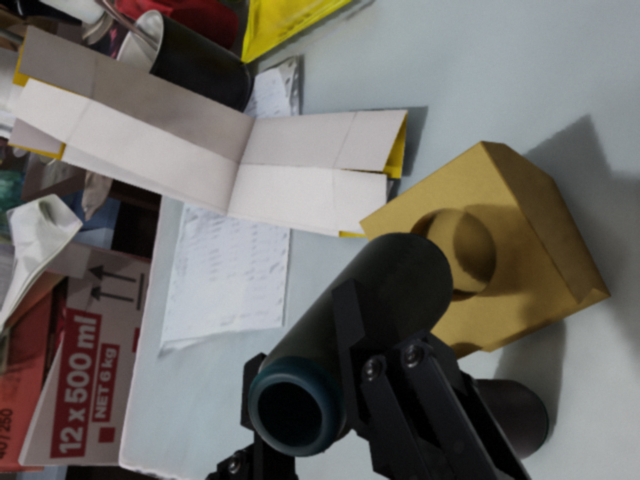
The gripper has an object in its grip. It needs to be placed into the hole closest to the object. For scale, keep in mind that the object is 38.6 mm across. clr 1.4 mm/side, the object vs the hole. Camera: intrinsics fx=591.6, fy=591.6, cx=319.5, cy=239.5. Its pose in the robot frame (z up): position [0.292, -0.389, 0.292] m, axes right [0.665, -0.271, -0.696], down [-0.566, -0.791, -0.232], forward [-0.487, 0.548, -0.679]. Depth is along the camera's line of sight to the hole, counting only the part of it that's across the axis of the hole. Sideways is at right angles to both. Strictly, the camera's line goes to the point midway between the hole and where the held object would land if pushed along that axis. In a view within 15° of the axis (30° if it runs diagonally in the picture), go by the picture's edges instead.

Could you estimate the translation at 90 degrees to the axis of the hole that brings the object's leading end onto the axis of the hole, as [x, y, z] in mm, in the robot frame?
[4.6, 0.8, 0.3]

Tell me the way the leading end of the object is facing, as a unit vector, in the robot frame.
[-0.05, 0.58, -0.82]

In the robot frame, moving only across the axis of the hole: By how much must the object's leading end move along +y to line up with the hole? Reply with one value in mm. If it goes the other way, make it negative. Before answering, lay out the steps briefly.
Move down in the image ≈ -1.9 mm, along [-0.25, -0.89, -0.39]
Move farther from the camera ≈ -4.2 mm, along [-0.97, 0.22, 0.10]
y: -1.9 × -0.89 + -4.2 × 0.22 = 0.8 mm
=> +0.8

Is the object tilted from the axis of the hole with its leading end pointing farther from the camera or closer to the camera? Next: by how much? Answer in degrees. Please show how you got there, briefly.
Leading end at x=406, y=275
50 mm back along its center line: x=367, y=322
If it were straight, that would be at x=342, y=300
The difference has a component of 13.9 px closer to the camera
At about 2.73 px/mm, that's 13.9 / 2.73 = 5.1 mm
Its rear end leans asin(5.1 / 50) = 6° that way, so its leading end points farther from the camera
=> Farther, 6°

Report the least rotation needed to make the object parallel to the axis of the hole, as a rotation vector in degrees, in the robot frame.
[-12, -3, -1]

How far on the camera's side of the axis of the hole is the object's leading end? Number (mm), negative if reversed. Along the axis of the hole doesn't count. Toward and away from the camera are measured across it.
-4.2

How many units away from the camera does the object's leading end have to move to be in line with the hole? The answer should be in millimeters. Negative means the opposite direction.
-4.2

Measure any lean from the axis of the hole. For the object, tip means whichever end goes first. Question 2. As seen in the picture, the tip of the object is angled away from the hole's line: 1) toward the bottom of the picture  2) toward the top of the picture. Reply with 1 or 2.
2

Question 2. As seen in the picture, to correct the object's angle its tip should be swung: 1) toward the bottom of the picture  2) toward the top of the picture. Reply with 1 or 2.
1

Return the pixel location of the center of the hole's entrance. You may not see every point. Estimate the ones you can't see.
x=448, y=255

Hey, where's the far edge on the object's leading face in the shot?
x=368, y=290

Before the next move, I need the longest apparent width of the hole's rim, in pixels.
95 px

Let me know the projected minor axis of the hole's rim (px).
89 px

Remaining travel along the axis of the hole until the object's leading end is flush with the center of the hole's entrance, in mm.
38.2 mm

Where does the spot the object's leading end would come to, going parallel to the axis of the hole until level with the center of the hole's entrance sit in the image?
x=442, y=262
